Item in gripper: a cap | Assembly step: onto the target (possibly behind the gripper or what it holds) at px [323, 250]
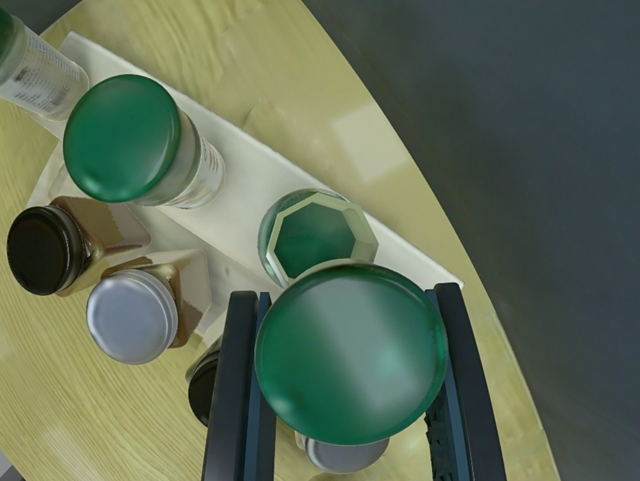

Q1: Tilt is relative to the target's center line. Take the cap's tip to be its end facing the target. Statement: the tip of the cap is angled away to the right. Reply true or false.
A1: true

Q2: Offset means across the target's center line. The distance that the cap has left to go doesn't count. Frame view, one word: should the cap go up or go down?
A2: up

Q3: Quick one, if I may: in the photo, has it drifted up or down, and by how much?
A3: Down, 18.2 mm

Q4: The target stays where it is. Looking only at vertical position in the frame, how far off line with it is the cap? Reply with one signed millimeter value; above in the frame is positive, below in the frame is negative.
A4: -18.2 mm

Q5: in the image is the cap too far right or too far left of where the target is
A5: too far right

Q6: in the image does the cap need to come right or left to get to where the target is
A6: left

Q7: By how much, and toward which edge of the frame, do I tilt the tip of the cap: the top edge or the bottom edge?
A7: 3° toward the top edge

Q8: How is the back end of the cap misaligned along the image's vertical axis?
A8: Tilted up

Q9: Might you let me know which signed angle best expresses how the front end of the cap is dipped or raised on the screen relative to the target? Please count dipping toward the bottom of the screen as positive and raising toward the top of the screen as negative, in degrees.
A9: +3°
